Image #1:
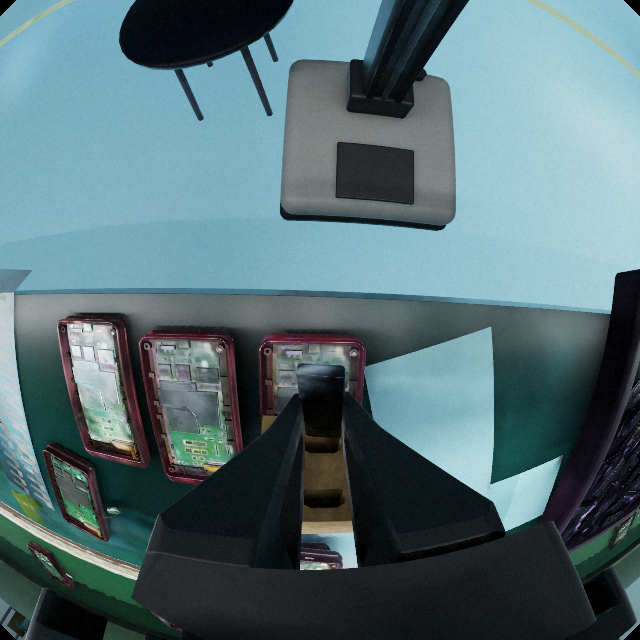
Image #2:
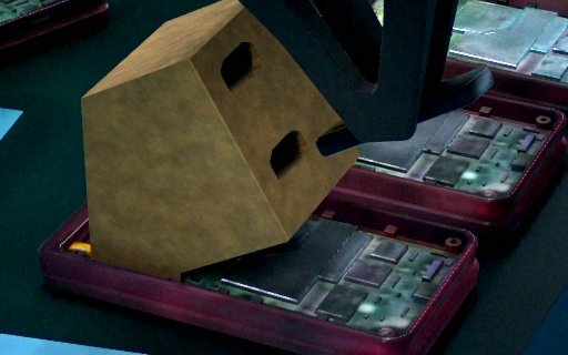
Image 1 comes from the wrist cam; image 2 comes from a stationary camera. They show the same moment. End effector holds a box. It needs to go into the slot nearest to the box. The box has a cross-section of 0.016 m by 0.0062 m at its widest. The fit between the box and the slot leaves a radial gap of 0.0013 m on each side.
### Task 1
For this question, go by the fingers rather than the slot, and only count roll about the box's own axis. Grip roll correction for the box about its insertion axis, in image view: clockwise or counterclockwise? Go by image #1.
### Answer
counterclockwise
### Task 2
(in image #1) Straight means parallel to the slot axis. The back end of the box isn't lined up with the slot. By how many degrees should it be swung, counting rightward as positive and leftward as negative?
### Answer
+4°
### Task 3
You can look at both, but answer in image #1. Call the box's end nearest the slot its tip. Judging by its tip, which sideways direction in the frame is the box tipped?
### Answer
Right
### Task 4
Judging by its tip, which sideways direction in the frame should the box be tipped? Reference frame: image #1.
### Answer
Left
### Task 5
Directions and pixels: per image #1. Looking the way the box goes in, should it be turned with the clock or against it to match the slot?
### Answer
Against it
